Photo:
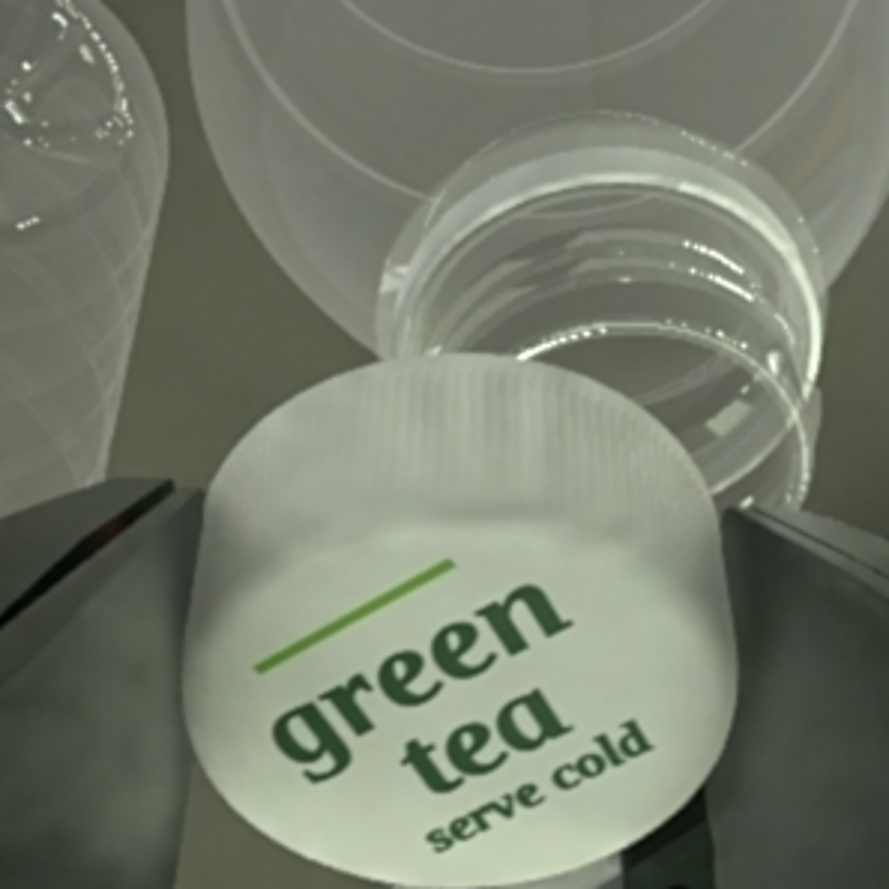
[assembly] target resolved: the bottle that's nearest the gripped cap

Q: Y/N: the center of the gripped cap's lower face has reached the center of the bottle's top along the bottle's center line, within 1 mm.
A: No
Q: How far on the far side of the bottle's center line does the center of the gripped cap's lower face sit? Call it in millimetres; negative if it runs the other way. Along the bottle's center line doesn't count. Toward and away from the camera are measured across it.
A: -3.3
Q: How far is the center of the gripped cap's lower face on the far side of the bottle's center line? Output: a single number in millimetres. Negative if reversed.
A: -3.3
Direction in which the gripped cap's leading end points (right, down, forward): [-0.05, -0.63, 0.78]
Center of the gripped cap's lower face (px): (460, 565)
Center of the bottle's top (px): (623, 475)
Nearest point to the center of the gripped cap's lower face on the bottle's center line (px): (639, 591)
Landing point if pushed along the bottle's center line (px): (456, 449)
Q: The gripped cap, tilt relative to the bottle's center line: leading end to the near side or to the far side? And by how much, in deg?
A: 0.7 degrees to the far side
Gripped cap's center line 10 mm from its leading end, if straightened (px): (464, 689)
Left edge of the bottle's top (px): (429, 492)
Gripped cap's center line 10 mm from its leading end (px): (461, 688)
